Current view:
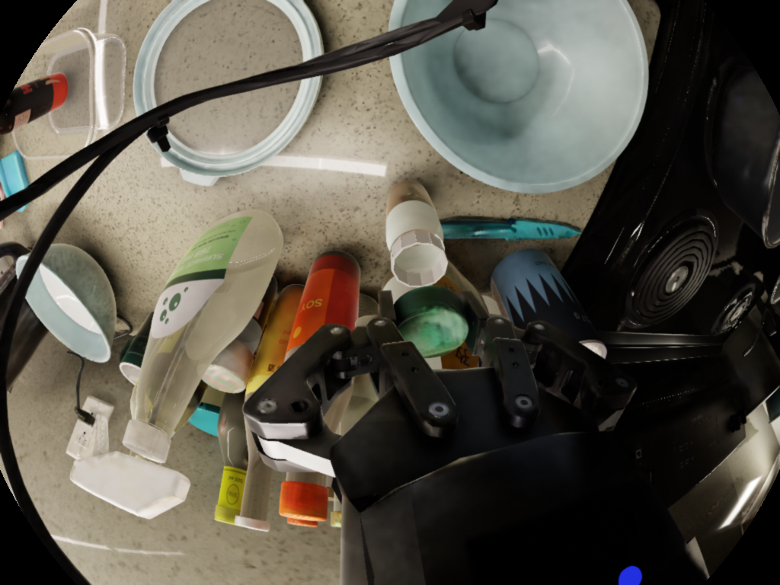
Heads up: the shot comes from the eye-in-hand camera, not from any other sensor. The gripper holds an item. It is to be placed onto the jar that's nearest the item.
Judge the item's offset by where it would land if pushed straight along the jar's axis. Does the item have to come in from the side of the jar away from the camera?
Yes

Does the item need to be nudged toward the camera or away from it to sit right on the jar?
Toward it
